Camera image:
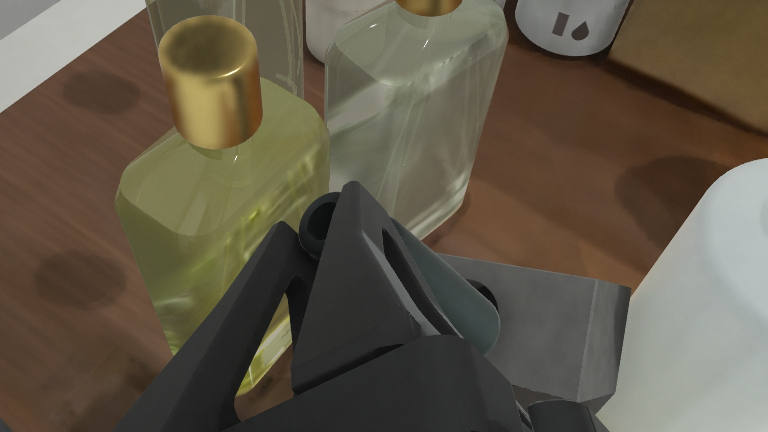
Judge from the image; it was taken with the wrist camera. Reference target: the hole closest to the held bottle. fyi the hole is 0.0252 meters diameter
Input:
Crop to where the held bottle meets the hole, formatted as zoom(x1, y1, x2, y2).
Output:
zoom(390, 230, 580, 420)
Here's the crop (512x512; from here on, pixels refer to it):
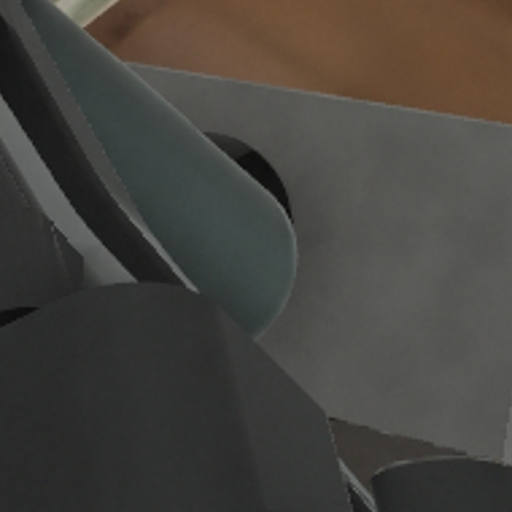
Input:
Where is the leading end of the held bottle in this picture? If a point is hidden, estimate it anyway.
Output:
(211, 272)
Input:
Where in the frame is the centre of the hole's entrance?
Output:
(201, 231)
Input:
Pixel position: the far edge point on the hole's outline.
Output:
(112, 228)
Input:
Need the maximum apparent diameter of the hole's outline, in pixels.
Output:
199
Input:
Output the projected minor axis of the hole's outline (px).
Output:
180
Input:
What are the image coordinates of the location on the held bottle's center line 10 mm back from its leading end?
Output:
(174, 244)
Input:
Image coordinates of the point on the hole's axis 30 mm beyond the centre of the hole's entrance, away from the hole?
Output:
(94, 224)
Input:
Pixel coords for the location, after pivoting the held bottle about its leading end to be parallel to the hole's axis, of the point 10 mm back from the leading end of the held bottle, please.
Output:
(177, 272)
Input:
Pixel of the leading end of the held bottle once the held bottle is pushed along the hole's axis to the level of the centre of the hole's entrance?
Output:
(254, 273)
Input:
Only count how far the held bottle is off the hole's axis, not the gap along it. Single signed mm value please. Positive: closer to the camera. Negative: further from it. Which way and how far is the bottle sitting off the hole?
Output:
7
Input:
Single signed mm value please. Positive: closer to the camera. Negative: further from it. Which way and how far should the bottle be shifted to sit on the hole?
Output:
-7
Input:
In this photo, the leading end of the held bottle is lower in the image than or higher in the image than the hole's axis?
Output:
lower
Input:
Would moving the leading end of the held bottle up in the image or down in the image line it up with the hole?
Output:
up
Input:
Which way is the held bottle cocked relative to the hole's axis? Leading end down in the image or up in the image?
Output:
down
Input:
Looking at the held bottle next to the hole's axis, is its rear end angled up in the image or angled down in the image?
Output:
up
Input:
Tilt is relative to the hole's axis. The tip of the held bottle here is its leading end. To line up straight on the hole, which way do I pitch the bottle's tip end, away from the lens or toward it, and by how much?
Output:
Away from the lens, 4°
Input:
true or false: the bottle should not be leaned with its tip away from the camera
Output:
false
